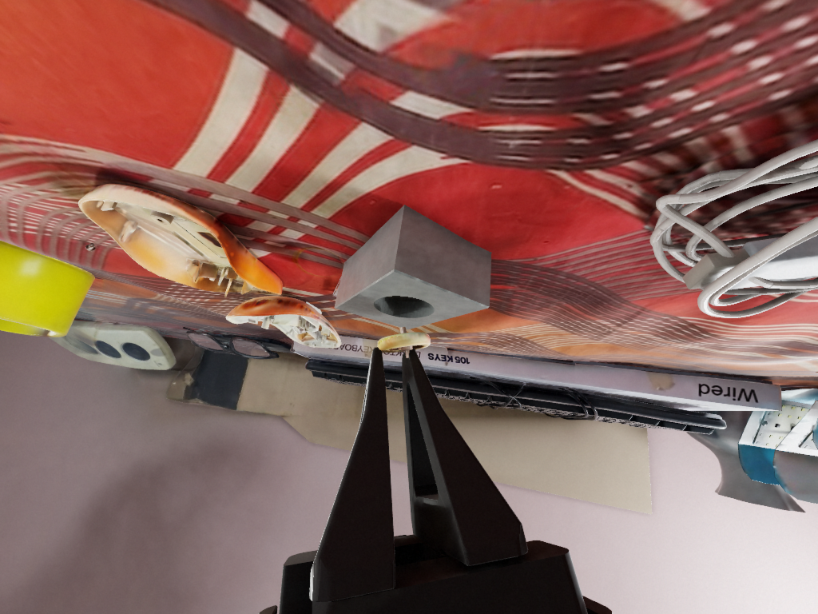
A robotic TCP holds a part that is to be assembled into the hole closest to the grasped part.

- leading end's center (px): [402, 327]
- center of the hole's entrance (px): [403, 308]
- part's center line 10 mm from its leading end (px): [405, 349]
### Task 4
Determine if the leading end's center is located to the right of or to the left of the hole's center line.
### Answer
right
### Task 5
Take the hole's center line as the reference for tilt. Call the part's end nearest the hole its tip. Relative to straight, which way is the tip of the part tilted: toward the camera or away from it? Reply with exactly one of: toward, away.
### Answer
toward
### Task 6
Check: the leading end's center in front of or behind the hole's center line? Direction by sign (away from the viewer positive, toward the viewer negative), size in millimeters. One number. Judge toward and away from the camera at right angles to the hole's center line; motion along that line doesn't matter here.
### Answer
8.6
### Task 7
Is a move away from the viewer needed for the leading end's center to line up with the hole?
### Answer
no
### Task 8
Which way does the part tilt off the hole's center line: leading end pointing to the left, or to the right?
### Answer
left
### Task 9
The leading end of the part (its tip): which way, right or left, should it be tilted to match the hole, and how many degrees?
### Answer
Right, 15°
